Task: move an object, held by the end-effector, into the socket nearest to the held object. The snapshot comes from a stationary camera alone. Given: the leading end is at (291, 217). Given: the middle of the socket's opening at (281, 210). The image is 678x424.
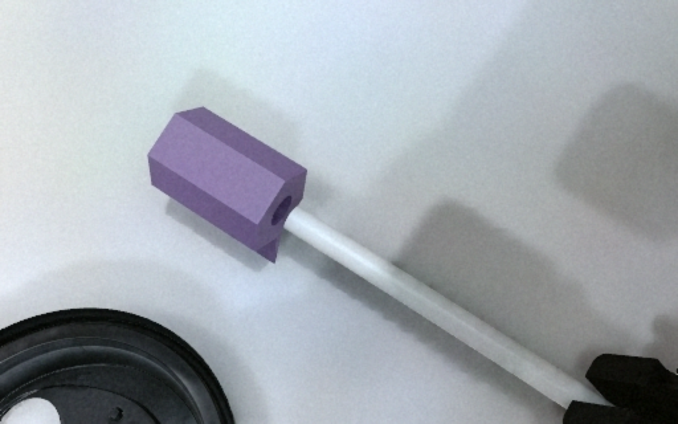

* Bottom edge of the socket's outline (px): (272, 225)
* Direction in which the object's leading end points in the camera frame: [-0.83, -0.52, 0.19]
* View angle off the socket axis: 73 degrees
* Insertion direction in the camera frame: [-0.83, -0.51, 0.21]
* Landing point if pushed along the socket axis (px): (282, 211)
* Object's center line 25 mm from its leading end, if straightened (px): (364, 262)
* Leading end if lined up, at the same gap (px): (290, 215)
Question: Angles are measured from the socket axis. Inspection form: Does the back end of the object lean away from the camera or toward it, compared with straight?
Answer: The back end leans 2° away from the camera.
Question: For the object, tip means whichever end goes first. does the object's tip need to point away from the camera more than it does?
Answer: yes
